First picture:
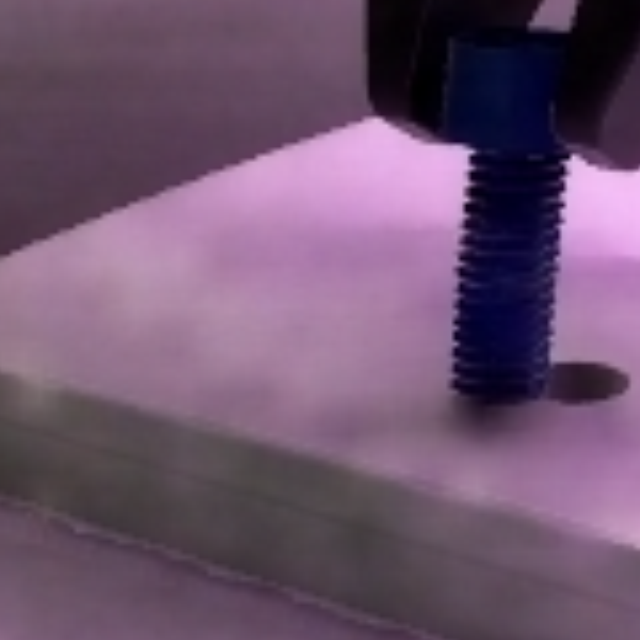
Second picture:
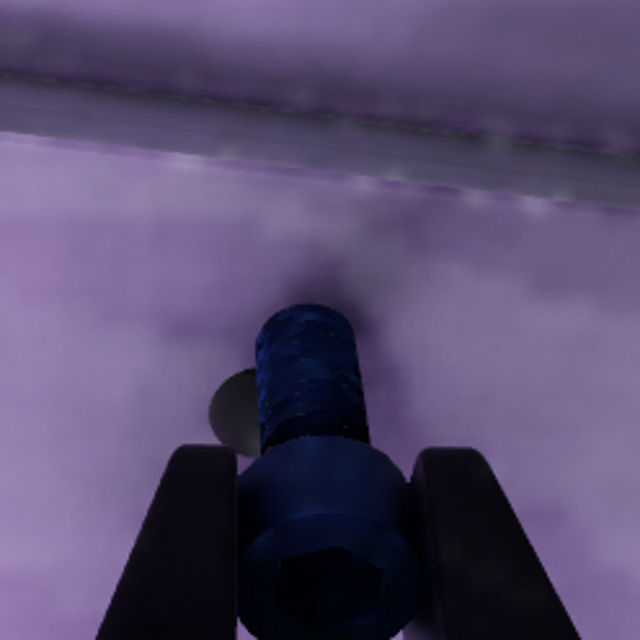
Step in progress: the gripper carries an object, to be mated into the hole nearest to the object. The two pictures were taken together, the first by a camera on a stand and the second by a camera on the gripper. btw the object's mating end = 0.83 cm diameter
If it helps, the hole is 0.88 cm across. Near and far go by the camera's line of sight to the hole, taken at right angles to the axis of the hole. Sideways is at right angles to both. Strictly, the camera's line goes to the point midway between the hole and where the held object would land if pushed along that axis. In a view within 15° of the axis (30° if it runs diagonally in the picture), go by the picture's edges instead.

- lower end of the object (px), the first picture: [499, 389]
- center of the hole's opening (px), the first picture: [576, 380]
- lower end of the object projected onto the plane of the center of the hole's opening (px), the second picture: [303, 332]

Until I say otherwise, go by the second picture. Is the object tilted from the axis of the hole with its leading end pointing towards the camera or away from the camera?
towards

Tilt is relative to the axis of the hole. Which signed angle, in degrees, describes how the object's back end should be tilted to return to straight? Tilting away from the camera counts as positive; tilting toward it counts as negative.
-4°
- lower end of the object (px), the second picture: [305, 342]
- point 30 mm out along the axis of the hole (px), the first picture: [603, 28]
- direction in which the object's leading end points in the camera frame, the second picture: [-0.08, -0.49, 0.87]

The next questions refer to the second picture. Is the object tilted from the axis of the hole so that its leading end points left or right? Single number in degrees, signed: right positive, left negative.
1

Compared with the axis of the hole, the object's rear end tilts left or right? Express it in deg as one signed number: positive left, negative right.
1
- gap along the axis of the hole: 2 mm
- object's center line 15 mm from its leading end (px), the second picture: [314, 456]
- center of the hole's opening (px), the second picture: [263, 414]
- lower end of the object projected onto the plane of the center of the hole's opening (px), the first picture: [499, 408]

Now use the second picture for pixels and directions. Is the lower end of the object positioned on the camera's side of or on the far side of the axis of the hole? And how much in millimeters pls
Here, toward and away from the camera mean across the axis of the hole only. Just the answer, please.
8 mm to the camera's side

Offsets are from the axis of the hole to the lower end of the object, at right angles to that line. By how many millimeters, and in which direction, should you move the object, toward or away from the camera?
8 mm away from the camera
